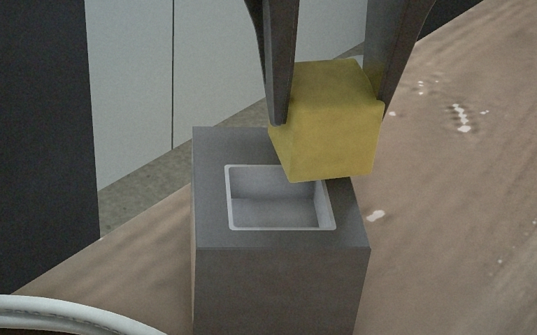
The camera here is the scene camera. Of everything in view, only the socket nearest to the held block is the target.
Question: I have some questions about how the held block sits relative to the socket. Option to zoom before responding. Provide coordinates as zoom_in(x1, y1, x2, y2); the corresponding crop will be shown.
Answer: zoom_in(190, 20, 470, 300)
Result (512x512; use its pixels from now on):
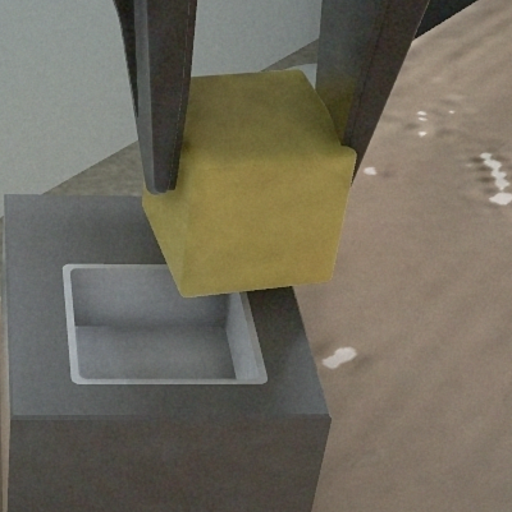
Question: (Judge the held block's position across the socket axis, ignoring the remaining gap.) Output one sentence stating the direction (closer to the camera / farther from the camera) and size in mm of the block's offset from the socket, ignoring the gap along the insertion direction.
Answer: The block is 16.0 mm farther from the camera.
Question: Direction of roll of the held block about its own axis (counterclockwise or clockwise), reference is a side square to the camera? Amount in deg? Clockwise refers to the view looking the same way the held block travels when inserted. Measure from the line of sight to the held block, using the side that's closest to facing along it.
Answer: Counterclockwise, 22°
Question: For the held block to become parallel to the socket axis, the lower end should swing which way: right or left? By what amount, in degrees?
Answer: 0°
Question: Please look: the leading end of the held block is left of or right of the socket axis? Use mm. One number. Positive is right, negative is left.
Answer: 9.8
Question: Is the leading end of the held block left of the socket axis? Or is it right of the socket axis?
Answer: Right
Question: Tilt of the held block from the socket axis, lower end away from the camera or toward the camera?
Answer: Away
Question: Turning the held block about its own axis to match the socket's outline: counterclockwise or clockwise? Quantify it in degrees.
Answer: Clockwise, 9°
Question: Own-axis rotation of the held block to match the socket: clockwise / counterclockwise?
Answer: Clockwise
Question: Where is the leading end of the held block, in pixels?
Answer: (234, 244)
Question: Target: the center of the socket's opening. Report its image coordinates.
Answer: (160, 321)
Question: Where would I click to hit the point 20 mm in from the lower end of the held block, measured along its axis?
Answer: (248, 140)
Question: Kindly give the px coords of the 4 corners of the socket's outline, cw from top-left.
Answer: (69, 268), (233, 269), (260, 378), (79, 379)
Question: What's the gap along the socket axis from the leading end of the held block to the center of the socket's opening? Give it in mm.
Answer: 5.0 mm
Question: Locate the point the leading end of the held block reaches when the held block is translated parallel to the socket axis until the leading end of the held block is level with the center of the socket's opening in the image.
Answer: (230, 268)
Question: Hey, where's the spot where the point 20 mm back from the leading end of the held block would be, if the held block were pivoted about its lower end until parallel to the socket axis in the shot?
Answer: (249, 138)
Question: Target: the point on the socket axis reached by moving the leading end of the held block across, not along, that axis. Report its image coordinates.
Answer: (163, 296)
